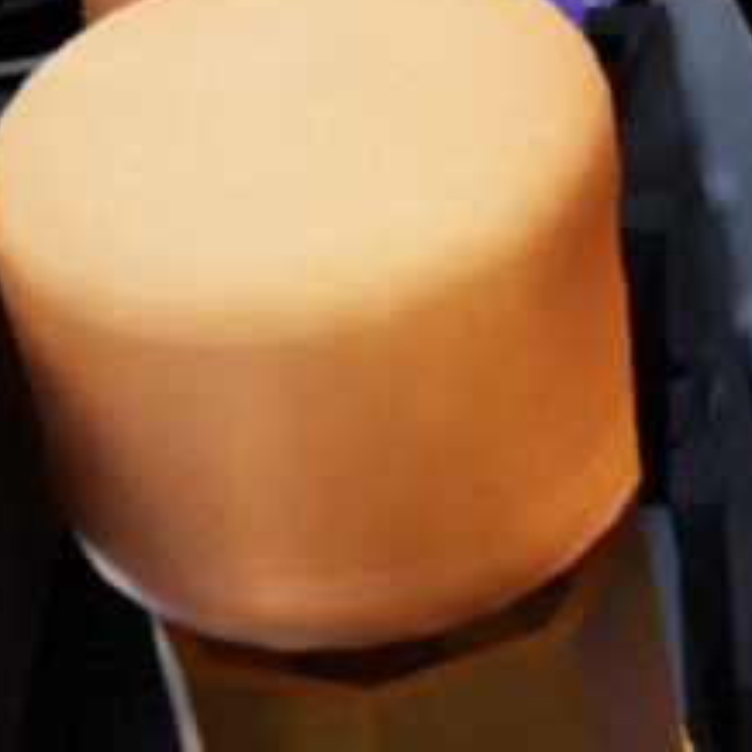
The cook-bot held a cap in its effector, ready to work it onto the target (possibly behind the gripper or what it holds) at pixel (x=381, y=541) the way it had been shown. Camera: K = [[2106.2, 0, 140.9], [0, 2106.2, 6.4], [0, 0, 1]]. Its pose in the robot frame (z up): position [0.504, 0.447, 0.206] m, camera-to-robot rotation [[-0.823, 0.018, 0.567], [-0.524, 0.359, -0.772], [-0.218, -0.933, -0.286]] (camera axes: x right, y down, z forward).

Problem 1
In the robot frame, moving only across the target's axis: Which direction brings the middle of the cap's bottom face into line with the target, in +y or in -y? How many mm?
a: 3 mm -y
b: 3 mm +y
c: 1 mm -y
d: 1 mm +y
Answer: b
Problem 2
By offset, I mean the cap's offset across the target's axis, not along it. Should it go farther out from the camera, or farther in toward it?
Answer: Farther in toward the camera, 4 mm.
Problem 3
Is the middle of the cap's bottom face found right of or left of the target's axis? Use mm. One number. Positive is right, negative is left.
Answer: 0
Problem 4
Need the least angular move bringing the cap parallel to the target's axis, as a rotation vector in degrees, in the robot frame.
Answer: [12, 7, 0]
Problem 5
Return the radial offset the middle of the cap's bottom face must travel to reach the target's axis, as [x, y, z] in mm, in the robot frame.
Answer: [-2.1, 2.9, 0.0]
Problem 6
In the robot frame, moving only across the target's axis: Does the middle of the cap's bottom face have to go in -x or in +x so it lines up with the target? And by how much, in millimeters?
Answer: 2 mm -x
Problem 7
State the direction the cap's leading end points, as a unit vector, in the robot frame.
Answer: [0.13, -0.21, -0.97]
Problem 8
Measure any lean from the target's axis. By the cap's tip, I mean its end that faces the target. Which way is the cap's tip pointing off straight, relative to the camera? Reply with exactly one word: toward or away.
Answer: away
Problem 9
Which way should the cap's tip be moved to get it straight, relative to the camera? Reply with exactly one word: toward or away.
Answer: toward
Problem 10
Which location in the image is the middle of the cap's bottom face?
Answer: (349, 408)
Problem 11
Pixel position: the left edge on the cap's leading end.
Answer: (54, 469)
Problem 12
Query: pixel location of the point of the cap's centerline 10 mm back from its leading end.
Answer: (315, 258)
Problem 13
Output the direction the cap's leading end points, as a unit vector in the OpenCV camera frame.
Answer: [0.22, 0.83, 0.52]
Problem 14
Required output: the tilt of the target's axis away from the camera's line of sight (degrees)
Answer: 58
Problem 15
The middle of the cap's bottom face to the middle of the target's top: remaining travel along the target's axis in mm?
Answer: 6 mm
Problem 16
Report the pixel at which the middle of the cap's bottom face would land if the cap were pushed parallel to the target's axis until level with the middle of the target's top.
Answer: (370, 505)
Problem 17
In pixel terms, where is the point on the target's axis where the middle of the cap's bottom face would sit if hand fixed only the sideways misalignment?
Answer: (359, 441)
